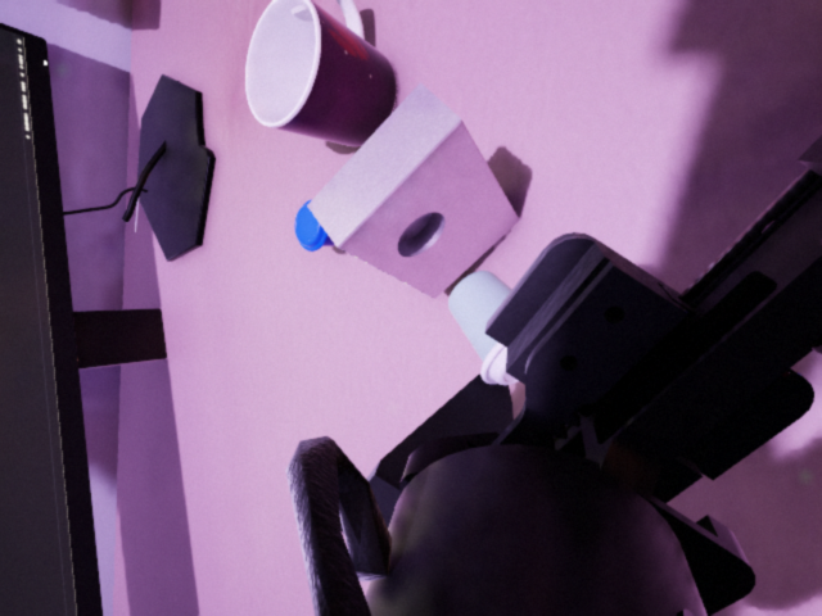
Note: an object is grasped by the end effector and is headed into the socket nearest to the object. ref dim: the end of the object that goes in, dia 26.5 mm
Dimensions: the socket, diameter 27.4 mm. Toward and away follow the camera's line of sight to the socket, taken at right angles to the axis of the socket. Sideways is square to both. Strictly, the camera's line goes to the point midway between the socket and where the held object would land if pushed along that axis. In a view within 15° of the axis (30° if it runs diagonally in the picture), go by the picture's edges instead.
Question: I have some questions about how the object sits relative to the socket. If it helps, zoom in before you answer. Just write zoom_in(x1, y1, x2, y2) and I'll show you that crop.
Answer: zoom_in(380, 140, 560, 320)
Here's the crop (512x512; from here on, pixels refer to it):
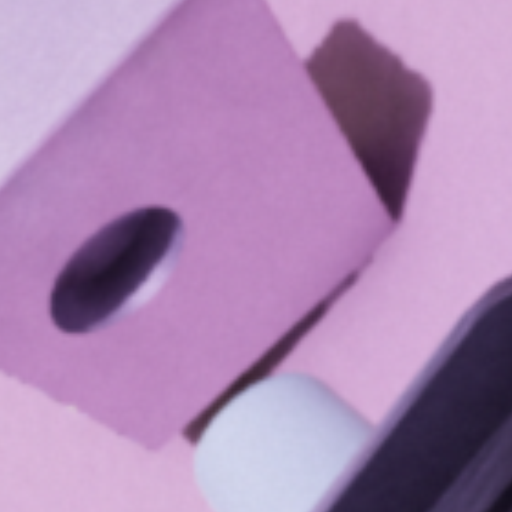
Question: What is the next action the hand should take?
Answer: Swing the object's back end 9° away from the camera, pivoting on its leading end. Then guide it straight in.
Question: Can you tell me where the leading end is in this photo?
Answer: (256, 429)
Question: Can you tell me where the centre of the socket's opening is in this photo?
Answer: (118, 272)
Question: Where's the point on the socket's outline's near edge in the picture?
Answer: (88, 238)
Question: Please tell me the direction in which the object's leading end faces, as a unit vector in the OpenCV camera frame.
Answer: [-0.49, -0.67, 0.56]
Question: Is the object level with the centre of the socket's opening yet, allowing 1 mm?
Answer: No
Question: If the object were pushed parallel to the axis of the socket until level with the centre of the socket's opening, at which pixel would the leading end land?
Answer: (119, 271)
